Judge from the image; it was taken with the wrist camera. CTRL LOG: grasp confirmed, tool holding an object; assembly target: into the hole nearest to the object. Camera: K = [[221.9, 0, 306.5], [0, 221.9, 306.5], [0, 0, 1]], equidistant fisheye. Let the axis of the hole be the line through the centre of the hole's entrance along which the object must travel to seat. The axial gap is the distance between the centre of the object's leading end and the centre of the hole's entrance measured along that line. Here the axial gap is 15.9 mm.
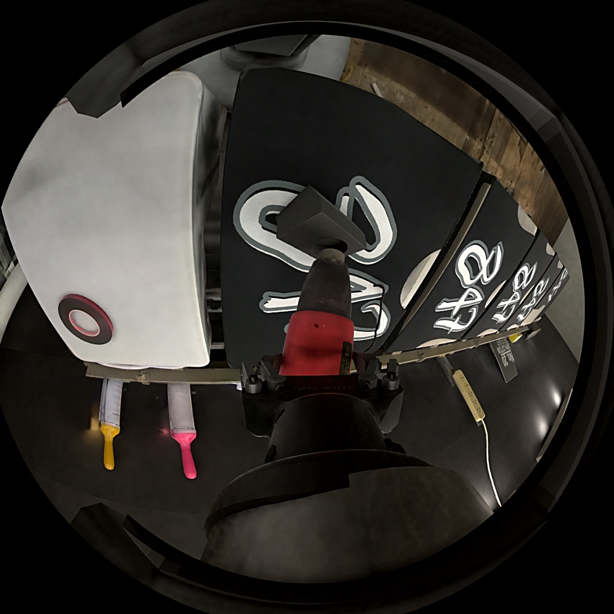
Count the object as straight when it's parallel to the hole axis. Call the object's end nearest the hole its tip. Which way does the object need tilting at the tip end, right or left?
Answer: Left
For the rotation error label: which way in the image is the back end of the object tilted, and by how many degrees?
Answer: Left, 10°
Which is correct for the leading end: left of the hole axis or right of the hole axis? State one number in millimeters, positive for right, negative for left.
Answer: 1.9
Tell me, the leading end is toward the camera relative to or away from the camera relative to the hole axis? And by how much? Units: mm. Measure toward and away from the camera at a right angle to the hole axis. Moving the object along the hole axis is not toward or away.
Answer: Can't tell exactly from this view: somewhere between 11.0 mm toward and 0.0 mm. I'd look again from closer, or from another side.
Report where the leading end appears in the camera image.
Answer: (331, 255)
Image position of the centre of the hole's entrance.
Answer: (329, 248)
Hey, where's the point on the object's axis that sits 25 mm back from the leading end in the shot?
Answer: (329, 273)
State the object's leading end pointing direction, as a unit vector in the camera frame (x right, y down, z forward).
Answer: [0.16, -0.95, 0.27]
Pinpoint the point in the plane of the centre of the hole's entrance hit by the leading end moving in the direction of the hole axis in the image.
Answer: (331, 244)
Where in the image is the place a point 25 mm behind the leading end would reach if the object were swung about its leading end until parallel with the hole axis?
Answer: (332, 273)
